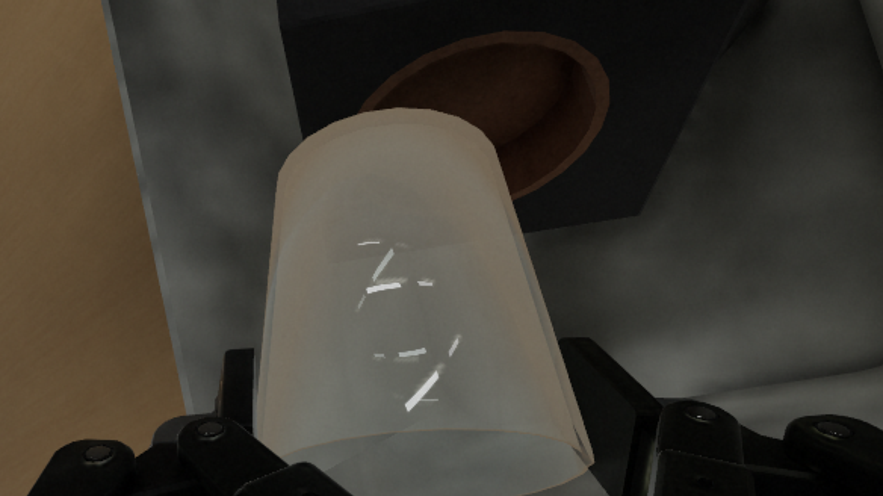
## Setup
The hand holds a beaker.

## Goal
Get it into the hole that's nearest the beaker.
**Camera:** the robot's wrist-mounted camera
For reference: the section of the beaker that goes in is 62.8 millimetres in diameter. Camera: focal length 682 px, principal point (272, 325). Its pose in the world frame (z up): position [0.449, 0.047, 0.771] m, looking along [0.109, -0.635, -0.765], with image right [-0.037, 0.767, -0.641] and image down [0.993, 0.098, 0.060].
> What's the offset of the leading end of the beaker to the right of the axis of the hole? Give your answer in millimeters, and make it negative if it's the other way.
-25.3
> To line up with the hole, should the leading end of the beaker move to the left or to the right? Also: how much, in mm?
25.3 mm right
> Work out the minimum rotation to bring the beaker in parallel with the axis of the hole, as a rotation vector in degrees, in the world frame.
[-2, 1, 3]
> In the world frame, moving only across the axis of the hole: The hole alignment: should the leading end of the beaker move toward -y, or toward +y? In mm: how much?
21.2 mm +y
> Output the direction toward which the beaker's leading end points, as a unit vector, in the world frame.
[-0.84, -0.38, -0.38]
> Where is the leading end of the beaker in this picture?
(385, 187)
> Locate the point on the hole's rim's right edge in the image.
(596, 104)
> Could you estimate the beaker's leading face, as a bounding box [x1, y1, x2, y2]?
[275, 107, 499, 246]
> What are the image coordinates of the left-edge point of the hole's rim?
(358, 170)
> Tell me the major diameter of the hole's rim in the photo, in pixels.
252
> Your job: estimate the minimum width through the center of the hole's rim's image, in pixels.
153
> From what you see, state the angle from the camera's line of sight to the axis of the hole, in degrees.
51
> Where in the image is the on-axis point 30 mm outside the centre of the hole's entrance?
(495, 228)
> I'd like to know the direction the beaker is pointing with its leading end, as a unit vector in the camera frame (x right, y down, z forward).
[-0.01, -0.90, 0.44]
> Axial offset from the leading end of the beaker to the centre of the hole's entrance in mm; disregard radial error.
10.7 mm
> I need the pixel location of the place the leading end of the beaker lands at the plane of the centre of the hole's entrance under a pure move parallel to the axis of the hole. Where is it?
(379, 157)
